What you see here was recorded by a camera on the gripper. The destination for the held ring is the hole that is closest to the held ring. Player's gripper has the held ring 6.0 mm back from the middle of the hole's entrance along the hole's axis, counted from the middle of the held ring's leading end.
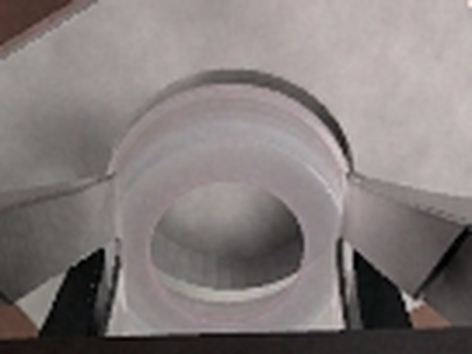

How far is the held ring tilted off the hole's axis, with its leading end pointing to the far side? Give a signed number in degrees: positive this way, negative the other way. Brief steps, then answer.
Leading end at (230, 201)
10 mm back along its center line: (229, 228)
If it were straight, that would be at (228, 231)
The difference has a component of 3.6 px to the near side
At about 5.3 px/mm, that's 3.6 / 5.3 = 0.7 mm
Its rear end leans asin(0.7 / 10) = 4° that way, so its leading end points to the far side
So: 4
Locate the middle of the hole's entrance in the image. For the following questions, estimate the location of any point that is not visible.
(233, 185)
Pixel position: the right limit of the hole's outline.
(354, 191)
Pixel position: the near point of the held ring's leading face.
(239, 83)
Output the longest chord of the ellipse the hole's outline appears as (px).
247 px
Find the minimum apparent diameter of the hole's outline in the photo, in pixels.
220 px
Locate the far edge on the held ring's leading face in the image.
(222, 310)
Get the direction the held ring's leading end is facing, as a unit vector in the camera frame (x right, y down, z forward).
[-0.10, -0.23, 0.97]
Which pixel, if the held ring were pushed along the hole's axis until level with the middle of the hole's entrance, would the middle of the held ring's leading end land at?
(231, 185)
